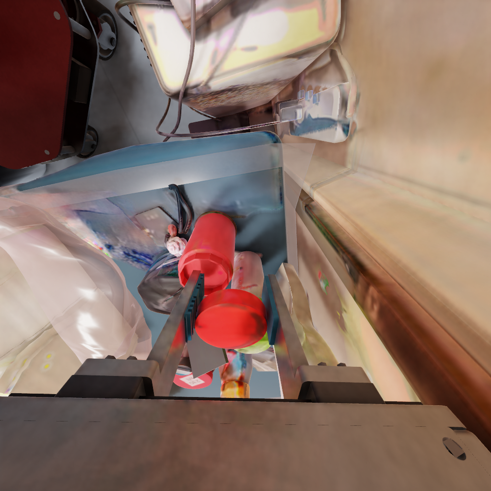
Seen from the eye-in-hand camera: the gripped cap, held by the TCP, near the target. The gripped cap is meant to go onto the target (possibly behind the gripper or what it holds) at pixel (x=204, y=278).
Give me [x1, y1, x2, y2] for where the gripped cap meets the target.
[120, 170, 320, 370]
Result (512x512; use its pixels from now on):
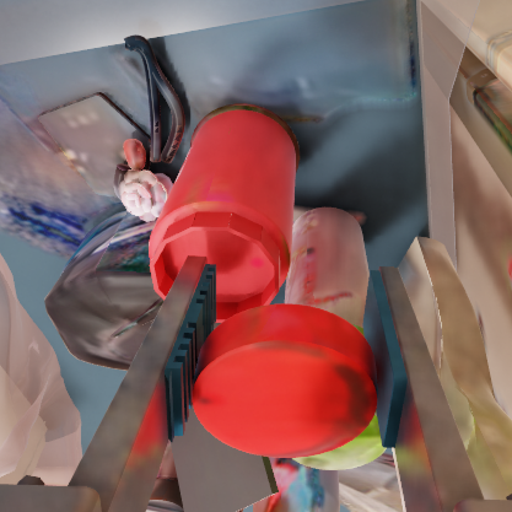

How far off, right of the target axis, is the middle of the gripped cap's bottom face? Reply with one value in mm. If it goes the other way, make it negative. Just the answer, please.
24
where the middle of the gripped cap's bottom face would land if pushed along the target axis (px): (291, 287)
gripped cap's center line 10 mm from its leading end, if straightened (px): (285, 399)
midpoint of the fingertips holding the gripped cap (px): (291, 293)
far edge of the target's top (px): (211, 323)
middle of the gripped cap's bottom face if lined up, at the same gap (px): (196, 357)
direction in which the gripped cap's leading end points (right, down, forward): [-0.01, -0.51, 0.86]
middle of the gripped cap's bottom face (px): (287, 366)
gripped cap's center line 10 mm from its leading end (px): (285, 399)
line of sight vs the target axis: 43°
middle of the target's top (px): (215, 278)
